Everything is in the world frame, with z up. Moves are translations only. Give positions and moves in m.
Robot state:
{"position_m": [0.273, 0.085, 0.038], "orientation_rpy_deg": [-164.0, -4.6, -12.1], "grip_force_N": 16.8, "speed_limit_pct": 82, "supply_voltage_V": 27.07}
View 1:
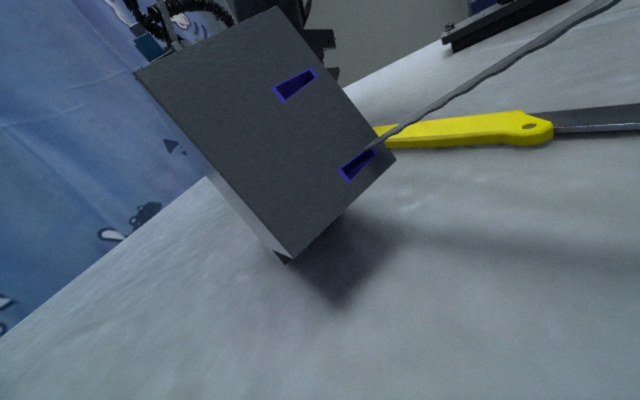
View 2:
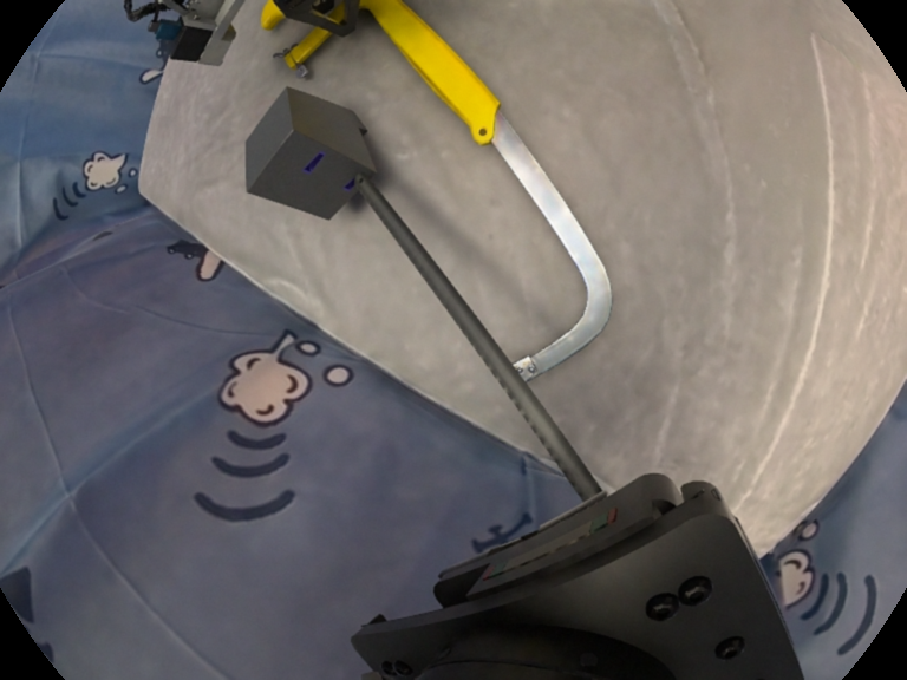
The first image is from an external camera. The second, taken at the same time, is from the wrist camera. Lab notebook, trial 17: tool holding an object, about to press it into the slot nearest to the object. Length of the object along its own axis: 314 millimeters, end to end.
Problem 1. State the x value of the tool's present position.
0.273 m
